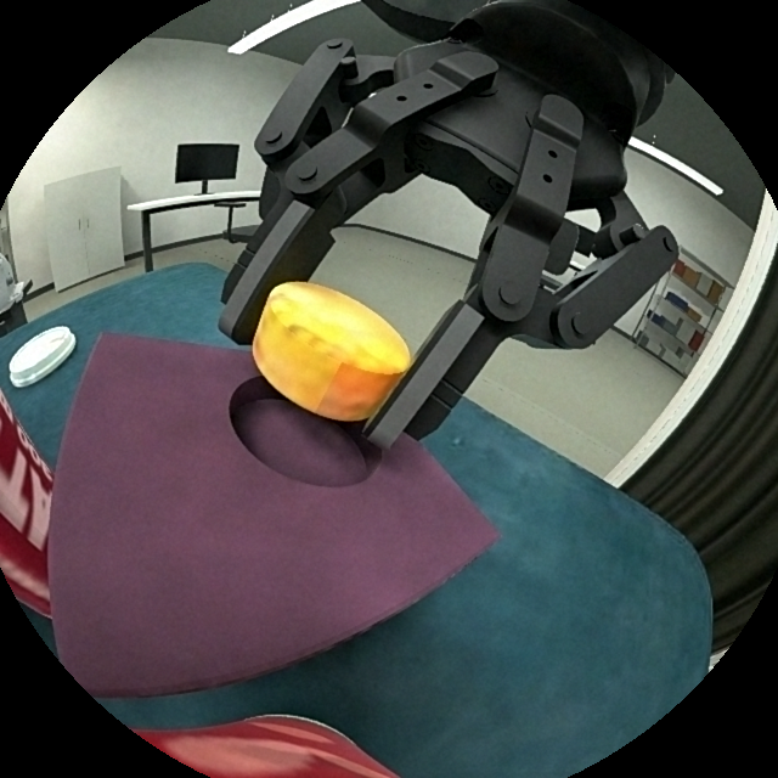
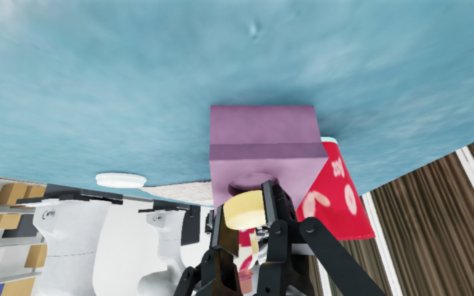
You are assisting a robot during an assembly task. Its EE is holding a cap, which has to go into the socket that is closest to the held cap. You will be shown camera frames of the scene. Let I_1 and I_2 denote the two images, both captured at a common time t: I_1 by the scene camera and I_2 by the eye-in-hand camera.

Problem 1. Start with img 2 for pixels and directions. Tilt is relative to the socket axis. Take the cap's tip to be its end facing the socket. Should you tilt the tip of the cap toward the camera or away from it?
away
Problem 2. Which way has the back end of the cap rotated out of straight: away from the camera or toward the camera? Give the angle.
Away from the camera, 3.9°
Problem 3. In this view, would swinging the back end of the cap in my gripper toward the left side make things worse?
No
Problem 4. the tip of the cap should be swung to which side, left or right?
right
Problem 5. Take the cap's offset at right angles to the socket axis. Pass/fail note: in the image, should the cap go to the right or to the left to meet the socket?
To the right
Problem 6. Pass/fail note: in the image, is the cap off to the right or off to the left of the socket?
Off to the left
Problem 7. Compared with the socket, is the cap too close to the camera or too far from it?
Too close
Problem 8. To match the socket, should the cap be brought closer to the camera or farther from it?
Farther
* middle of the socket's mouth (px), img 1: [309, 421]
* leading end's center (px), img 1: [320, 369]
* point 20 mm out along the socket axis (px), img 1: [338, 358]
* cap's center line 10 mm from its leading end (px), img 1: [336, 339]
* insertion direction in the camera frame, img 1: [-0.47, 0.80, 0.38]
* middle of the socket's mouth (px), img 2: [253, 187]
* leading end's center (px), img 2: [247, 200]
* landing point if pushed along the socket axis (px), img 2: [245, 187]
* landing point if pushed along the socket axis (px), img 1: [304, 404]
